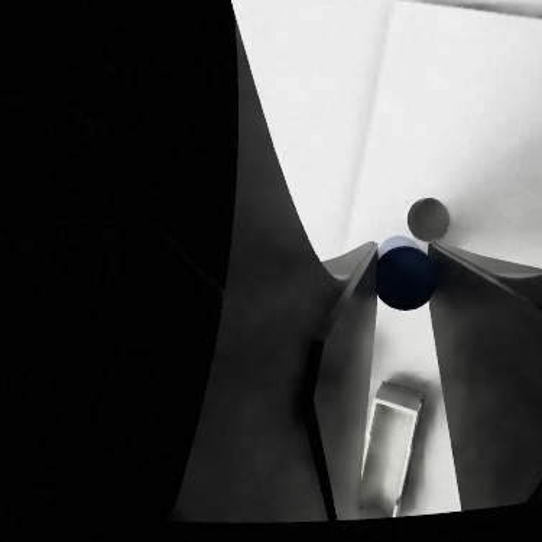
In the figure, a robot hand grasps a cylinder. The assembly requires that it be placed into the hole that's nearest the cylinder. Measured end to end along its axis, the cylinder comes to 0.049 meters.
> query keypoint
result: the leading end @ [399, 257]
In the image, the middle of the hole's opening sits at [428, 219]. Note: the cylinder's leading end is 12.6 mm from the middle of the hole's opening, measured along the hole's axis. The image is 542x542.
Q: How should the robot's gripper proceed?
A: Swing the cylinder's rear end 16° left and 4° down in the image, pivoting on its leading end. Shift the cylinder 8.2 mm right and 12.6 mm up in the image. Then slide it straight in.

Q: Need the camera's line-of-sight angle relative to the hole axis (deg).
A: 11

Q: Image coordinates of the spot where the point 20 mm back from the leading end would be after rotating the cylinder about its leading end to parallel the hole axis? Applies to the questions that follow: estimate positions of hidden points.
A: [383, 268]

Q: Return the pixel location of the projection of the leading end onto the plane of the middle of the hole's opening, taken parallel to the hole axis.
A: [407, 252]

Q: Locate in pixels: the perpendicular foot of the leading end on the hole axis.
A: [422, 222]

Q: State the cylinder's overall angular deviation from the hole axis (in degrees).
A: 16
